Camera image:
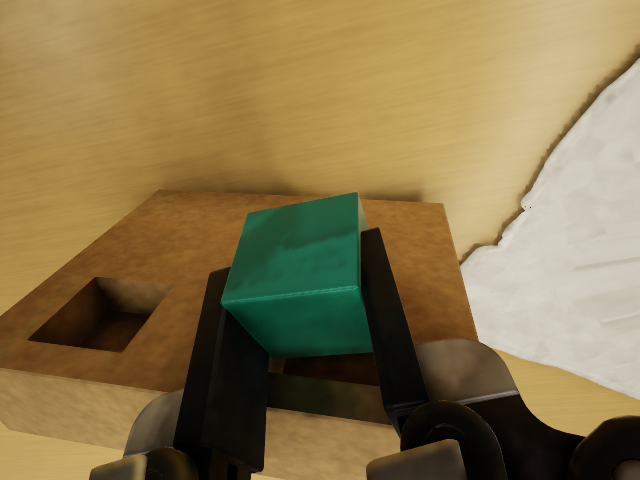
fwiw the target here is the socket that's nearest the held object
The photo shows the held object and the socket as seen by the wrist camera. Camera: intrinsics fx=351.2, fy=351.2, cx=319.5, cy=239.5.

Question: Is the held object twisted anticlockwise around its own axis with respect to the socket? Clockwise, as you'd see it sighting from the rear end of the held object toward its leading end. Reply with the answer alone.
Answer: yes

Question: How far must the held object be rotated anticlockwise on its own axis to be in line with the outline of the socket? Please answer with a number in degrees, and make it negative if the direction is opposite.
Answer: -3.2

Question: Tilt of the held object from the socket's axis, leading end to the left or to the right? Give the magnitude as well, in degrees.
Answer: right, 15.7°

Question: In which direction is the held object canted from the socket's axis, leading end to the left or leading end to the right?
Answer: right

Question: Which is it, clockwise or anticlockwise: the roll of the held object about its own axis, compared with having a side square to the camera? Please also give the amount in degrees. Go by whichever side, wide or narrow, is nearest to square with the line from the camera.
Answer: clockwise, 27.5°

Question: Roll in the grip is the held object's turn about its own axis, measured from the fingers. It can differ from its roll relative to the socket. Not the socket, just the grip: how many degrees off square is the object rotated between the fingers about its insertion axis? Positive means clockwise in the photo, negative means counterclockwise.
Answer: 7.9°

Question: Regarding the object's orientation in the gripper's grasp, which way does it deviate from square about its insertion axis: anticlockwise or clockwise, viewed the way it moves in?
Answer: Clockwise

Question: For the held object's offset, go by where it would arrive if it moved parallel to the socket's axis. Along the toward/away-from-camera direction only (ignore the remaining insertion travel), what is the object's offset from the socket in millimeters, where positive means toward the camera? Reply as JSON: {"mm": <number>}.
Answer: {"mm": -3}

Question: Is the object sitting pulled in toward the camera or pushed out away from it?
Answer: Pushed out away from the camera, 3 mm.

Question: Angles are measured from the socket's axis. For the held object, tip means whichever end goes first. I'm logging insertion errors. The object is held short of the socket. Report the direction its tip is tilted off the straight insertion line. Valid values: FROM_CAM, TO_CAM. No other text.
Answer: FROM_CAM

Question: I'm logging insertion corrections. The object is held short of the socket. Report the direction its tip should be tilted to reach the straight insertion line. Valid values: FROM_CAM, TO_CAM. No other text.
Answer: TO_CAM

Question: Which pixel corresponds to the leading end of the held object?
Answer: [328, 308]

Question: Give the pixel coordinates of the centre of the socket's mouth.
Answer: [332, 334]

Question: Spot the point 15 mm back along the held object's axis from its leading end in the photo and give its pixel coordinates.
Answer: [310, 276]

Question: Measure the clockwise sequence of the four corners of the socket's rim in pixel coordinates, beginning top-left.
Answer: [291, 295], [387, 304], [386, 387], [264, 371]

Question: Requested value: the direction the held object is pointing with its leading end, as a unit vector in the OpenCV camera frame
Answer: [0.30, 0.66, 0.69]

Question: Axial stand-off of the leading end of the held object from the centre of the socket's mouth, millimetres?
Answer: 7 mm

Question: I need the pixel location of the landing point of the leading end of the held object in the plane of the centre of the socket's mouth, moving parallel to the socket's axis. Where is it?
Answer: [328, 326]

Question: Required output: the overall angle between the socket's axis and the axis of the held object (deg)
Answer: 20.2°

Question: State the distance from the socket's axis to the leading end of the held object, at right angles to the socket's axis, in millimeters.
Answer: 3 mm
